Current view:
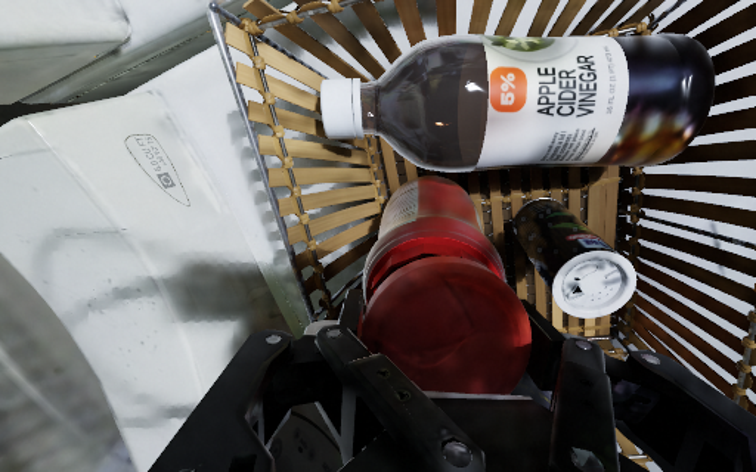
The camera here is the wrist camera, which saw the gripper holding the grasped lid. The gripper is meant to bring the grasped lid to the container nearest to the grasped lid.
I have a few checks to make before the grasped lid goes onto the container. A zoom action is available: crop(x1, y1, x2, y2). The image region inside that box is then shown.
crop(280, 210, 530, 460)
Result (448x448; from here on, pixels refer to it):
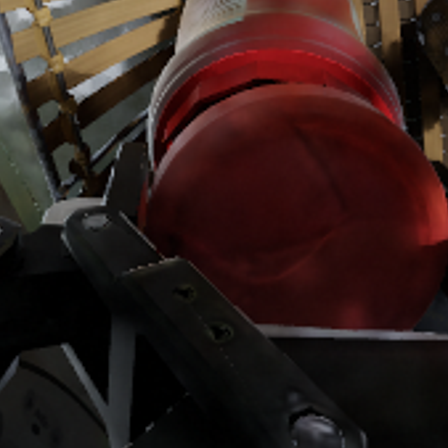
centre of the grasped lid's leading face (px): (289, 219)
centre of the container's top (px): (274, 184)
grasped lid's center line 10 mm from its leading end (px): (297, 239)
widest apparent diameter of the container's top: 239 px
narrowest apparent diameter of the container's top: 195 px
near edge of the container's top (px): (268, 78)
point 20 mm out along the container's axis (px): (276, 239)
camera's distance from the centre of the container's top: 15.9 cm
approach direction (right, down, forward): [0.12, -0.40, 0.91]
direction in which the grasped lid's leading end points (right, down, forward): [0.01, -0.17, 0.99]
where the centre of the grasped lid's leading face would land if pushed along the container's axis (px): (287, 190)
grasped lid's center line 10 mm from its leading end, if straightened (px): (291, 249)
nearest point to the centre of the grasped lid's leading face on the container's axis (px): (275, 212)
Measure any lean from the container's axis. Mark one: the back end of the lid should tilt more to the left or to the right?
left
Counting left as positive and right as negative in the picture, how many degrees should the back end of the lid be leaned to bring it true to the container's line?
8°
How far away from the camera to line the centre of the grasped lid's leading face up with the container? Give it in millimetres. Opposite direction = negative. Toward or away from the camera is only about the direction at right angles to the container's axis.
-2
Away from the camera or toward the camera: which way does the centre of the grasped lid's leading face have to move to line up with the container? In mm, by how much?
2 mm toward
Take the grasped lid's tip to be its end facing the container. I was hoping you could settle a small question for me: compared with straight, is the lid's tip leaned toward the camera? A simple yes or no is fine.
No
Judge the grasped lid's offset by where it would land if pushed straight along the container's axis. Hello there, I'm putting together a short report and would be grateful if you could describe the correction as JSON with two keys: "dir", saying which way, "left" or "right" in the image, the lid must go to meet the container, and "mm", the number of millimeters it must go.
{"dir": "left", "mm": 3}
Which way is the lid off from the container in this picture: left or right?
right
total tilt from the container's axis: 15°
